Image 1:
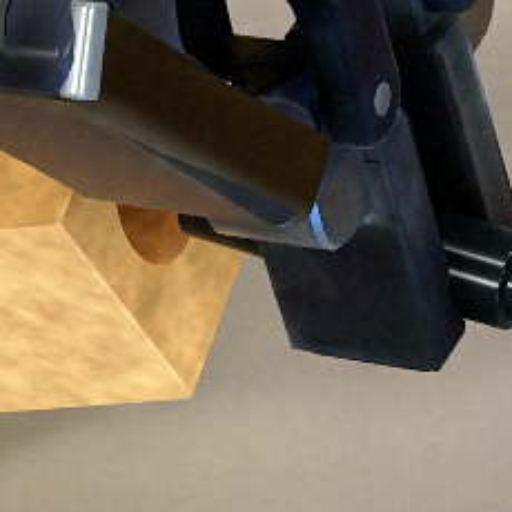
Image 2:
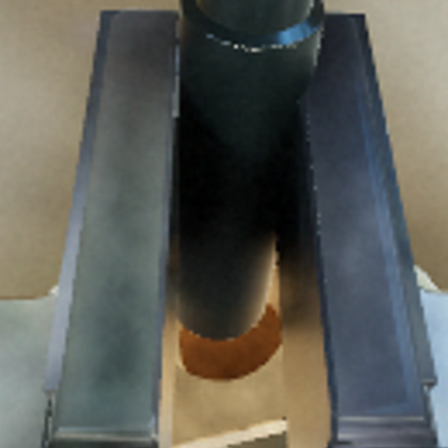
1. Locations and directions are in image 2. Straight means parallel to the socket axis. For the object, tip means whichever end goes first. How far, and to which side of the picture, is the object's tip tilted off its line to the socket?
6.4° to the left
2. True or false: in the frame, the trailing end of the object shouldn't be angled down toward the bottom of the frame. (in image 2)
False
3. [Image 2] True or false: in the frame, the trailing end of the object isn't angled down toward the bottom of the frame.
True
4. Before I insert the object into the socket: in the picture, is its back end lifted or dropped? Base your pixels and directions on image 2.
Lifted
